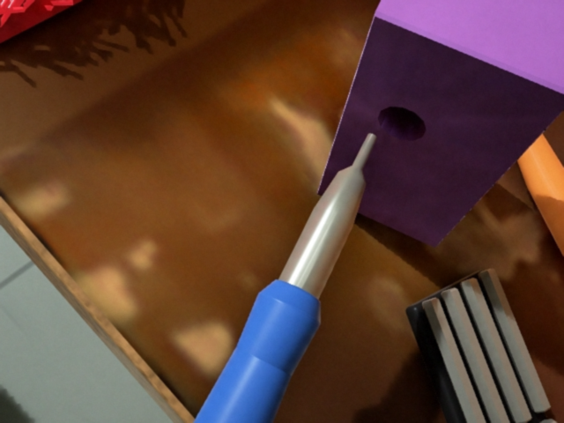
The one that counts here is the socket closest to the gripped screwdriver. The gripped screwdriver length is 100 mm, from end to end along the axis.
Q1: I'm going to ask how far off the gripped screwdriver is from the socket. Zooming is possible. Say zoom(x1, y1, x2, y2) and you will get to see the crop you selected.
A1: zoom(260, 10, 530, 280)
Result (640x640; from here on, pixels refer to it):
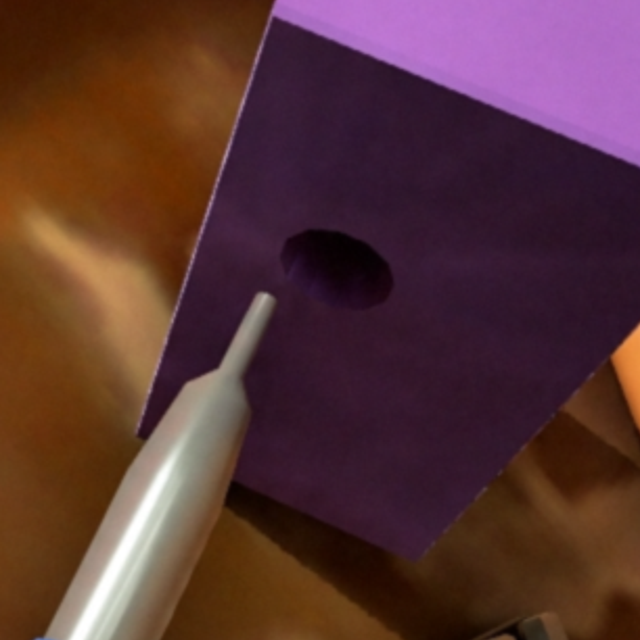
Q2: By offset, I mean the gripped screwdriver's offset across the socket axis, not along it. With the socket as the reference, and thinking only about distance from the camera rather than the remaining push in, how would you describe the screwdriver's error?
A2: Further from the camera than the target
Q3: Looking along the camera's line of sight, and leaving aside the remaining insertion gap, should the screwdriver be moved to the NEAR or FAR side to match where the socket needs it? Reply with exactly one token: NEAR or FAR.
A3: NEAR
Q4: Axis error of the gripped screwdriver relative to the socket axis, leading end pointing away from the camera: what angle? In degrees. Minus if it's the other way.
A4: -9.7
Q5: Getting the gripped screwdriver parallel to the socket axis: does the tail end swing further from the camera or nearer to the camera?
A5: Nearer
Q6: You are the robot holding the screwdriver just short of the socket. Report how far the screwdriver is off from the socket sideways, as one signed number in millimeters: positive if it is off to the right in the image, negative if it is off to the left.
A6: -3.3 mm
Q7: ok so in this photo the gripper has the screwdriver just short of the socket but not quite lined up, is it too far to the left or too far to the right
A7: too far to the left
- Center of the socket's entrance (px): x=336, y=270
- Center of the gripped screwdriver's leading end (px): x=267, y=299
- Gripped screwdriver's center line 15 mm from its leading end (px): x=172, y=495
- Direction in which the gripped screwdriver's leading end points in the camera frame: [0.44, -0.86, 0.25]
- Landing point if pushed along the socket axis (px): x=279, y=274
